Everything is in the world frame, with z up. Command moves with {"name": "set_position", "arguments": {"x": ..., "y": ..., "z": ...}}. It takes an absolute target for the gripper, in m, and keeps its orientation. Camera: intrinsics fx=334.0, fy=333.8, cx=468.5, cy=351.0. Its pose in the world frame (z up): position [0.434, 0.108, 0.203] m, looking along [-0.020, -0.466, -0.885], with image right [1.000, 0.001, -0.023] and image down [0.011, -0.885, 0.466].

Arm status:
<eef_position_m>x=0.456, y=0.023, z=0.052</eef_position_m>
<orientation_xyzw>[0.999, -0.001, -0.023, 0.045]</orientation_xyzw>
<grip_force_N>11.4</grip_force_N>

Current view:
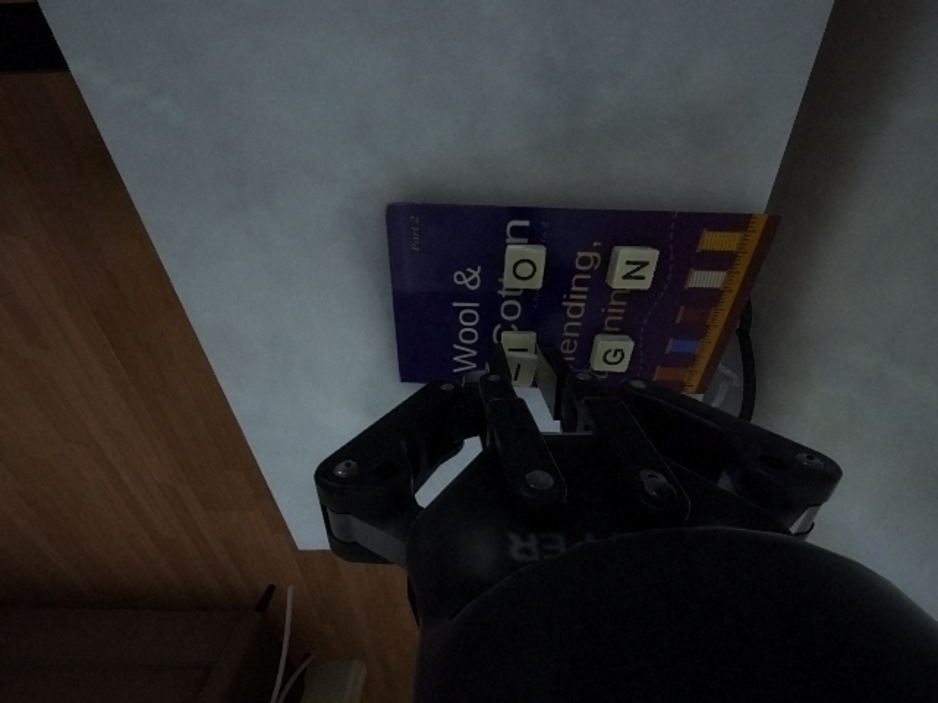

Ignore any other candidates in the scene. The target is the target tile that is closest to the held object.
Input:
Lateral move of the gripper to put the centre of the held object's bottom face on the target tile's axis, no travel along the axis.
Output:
{"name": "set_position", "arguments": {"x": 0.459, "y": 0.025, "z": 0.052}}
